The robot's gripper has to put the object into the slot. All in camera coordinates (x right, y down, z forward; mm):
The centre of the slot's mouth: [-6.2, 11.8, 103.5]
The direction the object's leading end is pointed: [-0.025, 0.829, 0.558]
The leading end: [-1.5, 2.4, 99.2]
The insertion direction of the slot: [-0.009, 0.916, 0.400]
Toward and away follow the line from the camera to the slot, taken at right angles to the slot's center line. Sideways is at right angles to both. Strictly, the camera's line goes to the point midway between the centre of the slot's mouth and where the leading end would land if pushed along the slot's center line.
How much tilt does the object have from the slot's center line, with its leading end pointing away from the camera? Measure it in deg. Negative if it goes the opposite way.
10
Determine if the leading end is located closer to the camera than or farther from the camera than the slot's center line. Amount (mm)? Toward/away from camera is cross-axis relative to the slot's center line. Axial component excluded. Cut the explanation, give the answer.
0 mm
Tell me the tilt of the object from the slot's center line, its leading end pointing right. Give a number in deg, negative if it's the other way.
-1
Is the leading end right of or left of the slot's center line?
right
